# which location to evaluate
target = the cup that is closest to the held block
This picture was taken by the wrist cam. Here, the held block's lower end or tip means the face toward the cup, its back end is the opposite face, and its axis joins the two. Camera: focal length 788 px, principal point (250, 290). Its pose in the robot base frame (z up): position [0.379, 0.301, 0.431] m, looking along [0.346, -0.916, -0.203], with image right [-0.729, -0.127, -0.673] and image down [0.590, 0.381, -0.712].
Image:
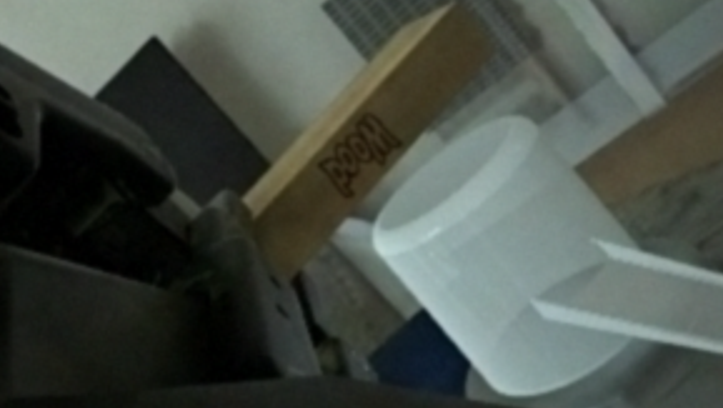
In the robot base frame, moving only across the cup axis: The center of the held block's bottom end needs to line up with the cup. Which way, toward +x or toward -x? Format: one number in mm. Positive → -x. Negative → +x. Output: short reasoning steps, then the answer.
Move to the right ≈ 12.4 mm, along [-0.99, -0.12, 0.00]
Move away from the viewer ≈ 2.3 mm, along [0.12, -0.99, 0.00]
x: 12.4 × -0.99 + 2.3 × 0.12 = -12.0 mm
Final answer: 12.0
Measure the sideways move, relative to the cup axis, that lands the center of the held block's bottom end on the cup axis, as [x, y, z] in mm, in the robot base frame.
[-12.0, -3.7, 0.0]
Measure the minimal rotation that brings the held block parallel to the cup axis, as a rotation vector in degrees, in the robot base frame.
[5, 0, 0]
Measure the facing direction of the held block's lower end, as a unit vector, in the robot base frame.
[0.01, -0.08, -1.00]
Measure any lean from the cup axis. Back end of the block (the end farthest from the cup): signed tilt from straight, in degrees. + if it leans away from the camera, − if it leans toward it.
-5°
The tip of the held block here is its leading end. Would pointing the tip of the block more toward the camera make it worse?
No
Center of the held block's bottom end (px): (365, 173)
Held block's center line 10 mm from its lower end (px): (336, 140)
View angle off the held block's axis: 74°
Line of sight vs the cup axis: 75°
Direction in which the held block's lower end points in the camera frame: [0.68, 0.68, 0.28]
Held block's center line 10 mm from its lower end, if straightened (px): (336, 139)
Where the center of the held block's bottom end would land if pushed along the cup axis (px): (400, 212)
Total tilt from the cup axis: 5°
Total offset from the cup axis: 12.6 mm
